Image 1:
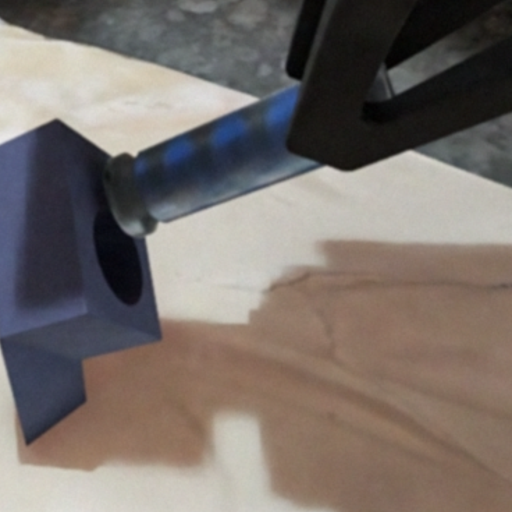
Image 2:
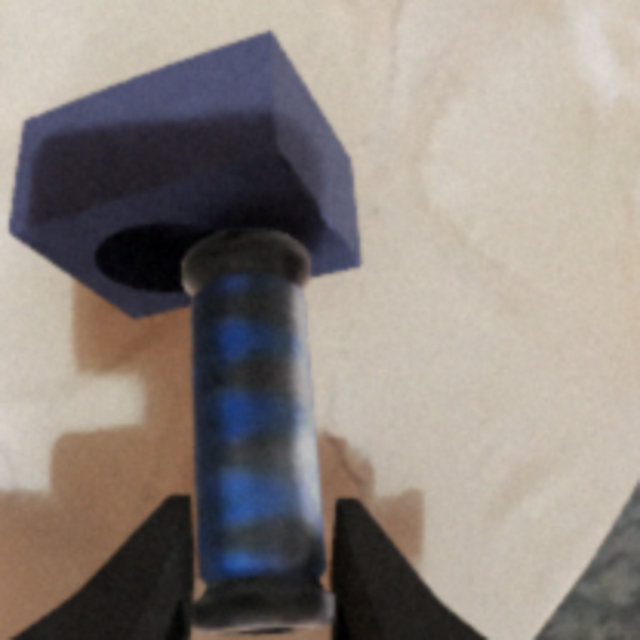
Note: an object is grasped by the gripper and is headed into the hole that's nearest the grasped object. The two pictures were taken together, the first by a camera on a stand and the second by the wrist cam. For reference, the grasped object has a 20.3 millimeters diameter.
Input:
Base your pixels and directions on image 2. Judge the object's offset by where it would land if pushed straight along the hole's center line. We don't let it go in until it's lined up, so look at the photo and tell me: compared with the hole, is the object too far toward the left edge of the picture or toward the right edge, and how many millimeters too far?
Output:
Toward the right edge, 13.1 mm
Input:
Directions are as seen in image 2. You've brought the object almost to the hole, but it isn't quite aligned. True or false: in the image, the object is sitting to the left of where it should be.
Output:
False
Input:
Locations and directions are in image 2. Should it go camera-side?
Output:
No.
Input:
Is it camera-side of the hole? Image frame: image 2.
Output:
Yes.
